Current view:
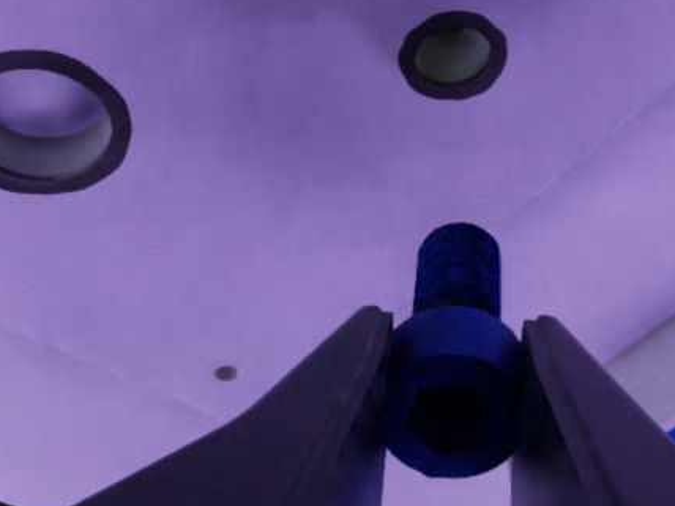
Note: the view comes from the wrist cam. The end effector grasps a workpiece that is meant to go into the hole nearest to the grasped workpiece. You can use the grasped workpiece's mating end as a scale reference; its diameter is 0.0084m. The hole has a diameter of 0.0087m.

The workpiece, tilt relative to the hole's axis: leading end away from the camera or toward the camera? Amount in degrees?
away, 19°
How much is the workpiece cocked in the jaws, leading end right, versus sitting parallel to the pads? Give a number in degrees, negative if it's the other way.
0
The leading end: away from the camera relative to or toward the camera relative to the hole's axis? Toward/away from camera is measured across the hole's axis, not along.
toward
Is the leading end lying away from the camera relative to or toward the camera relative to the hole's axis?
toward
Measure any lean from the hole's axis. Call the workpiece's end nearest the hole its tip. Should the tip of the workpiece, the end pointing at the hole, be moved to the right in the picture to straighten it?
No
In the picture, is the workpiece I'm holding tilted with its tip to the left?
No
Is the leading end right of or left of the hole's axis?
left
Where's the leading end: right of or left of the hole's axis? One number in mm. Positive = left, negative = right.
3.5
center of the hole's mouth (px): (453, 57)
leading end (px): (459, 256)
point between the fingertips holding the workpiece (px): (448, 345)
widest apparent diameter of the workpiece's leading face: 83 px
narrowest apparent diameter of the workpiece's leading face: 72 px
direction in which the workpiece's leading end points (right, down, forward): [0.06, -0.52, 0.85]
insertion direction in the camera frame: [-0.11, -0.75, 0.65]
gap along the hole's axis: 31.8 mm
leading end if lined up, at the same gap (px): (494, 255)
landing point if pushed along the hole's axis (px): (422, 58)
